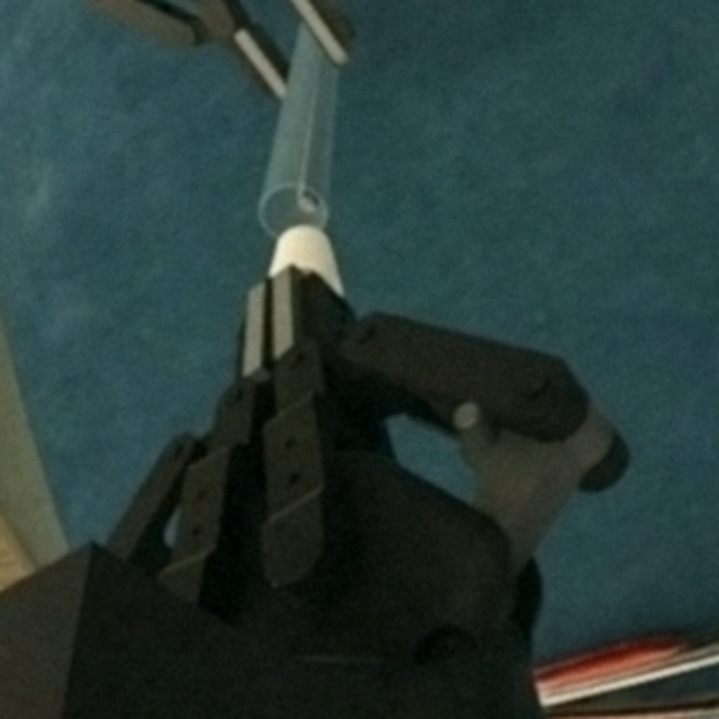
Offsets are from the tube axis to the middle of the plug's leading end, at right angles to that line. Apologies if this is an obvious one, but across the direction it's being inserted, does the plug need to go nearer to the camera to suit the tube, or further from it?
nearer
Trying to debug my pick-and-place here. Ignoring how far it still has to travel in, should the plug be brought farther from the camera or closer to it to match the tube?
Closer
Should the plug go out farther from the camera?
No
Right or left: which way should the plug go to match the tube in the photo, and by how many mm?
Left, 5 mm
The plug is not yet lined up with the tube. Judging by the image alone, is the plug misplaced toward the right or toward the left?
Toward the right
